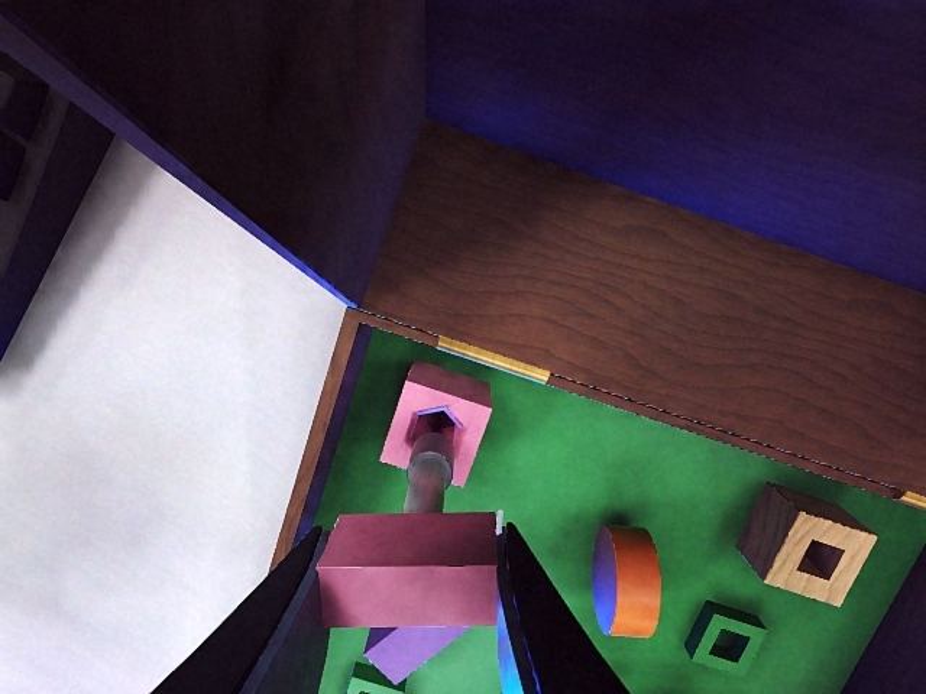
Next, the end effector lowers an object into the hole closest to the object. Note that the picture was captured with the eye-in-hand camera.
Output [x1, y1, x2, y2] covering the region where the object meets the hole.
[340, 350, 510, 520]
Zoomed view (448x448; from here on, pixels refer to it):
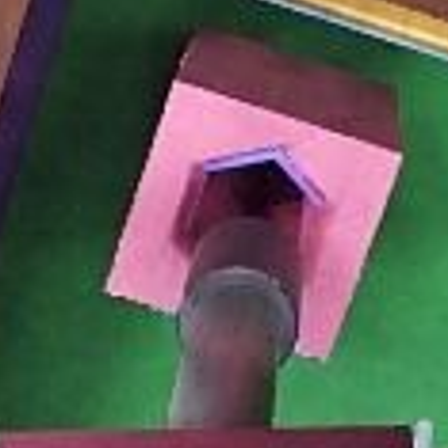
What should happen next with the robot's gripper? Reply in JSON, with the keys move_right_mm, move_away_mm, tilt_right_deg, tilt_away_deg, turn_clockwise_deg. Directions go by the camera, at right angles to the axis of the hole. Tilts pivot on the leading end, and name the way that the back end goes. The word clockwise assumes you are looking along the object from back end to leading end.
{"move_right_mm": -0.3, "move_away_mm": 0.0, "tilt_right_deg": 0, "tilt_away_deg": 1, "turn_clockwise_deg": 0}
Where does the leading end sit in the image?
(247, 268)
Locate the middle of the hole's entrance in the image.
(252, 224)
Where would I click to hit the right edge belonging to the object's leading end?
(303, 278)
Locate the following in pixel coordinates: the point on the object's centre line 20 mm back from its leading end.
(232, 354)
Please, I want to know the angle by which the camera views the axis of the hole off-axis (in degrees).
22°
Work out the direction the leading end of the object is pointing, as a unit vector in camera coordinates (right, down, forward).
[0.02, -0.21, 0.98]
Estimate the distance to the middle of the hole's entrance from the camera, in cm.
17.0 cm
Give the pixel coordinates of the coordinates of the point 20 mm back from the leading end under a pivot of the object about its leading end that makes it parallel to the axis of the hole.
(231, 356)
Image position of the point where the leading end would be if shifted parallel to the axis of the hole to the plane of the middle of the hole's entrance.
(255, 225)
